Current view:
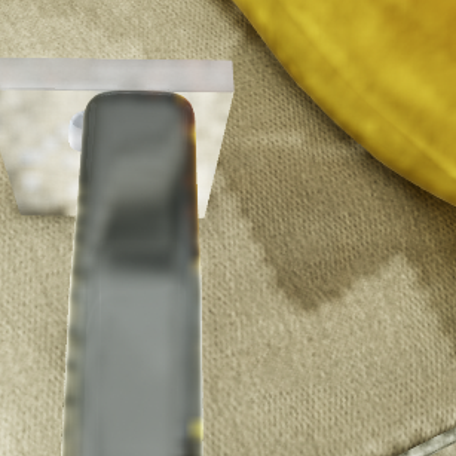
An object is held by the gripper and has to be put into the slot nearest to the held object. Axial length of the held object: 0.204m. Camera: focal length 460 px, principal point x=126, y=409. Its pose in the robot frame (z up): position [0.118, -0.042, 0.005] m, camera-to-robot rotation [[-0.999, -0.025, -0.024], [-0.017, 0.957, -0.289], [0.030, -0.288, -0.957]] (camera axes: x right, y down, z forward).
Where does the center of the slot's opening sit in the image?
x=121, y=134
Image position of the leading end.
x=139, y=105
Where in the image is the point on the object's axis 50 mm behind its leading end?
x=137, y=227
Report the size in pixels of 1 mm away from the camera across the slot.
2.1
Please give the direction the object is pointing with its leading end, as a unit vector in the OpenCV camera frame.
[0.02, -0.99, 0.15]
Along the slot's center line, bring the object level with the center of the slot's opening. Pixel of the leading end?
x=139, y=100
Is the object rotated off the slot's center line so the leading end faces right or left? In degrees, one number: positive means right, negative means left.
0
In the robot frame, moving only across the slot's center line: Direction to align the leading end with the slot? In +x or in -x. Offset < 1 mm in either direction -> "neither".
+x
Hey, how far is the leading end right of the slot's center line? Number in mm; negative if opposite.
+7
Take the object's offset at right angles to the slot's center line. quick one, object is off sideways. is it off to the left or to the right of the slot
to the right
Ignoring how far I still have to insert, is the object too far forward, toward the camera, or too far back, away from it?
It's too far forward.
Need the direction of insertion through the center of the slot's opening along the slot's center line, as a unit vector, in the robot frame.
[0.00, -1.00, 0.00]
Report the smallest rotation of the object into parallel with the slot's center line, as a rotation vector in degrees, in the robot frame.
[8, 0, 0]
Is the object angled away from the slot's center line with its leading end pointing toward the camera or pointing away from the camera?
Toward
